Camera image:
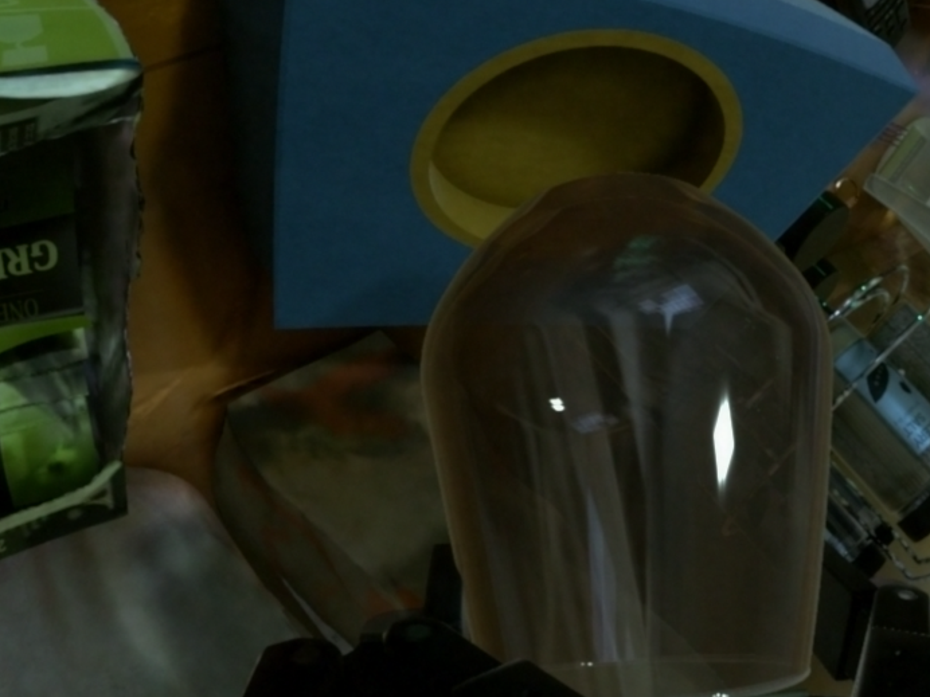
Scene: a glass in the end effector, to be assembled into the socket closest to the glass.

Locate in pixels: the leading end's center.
(613, 225)

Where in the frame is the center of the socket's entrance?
(581, 162)

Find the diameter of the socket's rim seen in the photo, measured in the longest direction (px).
300 px

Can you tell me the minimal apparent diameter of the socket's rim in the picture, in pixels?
196 px

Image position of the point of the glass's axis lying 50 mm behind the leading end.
(631, 421)

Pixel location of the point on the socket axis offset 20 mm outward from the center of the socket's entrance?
(598, 219)

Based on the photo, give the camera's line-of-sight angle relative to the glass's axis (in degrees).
60°

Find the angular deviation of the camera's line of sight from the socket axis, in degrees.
49°

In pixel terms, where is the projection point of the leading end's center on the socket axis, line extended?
(600, 226)

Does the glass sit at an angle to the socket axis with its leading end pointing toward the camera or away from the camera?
Toward

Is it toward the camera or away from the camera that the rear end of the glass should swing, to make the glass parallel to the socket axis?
Toward

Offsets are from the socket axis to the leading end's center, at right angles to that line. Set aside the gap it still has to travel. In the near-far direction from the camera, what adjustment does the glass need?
Move it nearer the camera.

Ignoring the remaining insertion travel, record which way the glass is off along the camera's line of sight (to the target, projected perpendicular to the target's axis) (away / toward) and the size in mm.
Away, 1.0 mm

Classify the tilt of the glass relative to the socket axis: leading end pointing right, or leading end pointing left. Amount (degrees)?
Right, 9°

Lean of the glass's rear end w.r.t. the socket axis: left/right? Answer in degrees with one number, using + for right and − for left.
-9
